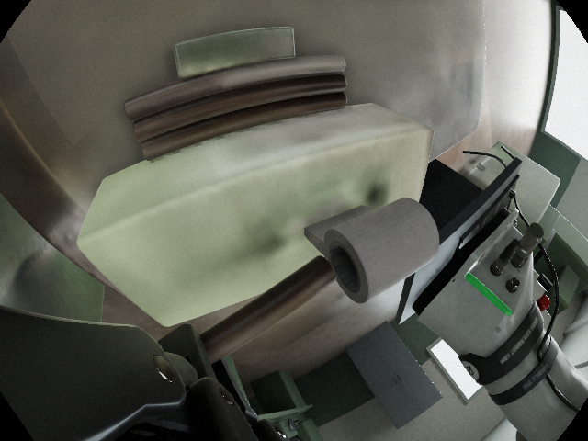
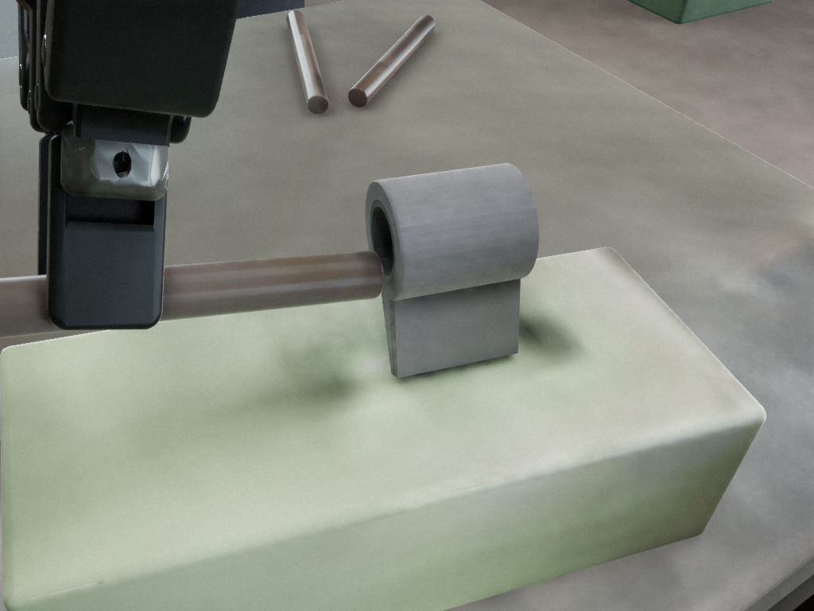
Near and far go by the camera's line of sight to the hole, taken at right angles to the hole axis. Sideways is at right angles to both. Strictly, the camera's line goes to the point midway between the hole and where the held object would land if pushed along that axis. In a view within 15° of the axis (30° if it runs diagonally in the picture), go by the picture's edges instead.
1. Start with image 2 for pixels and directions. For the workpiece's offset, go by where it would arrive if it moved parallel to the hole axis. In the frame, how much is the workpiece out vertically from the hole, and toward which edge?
8 mm, toward the bottom edge
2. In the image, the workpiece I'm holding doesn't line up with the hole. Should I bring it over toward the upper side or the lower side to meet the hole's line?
upper
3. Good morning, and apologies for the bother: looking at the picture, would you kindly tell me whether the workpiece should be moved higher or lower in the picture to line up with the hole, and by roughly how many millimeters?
Higher, by 8 mm
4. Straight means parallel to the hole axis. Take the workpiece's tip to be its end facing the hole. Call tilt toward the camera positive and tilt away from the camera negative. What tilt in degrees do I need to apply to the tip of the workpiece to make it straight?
+11.2°
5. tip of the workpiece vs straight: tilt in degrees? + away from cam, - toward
+11.2°
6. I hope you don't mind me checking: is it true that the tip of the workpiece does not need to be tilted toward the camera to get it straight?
No
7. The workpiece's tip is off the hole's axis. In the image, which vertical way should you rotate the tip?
Up
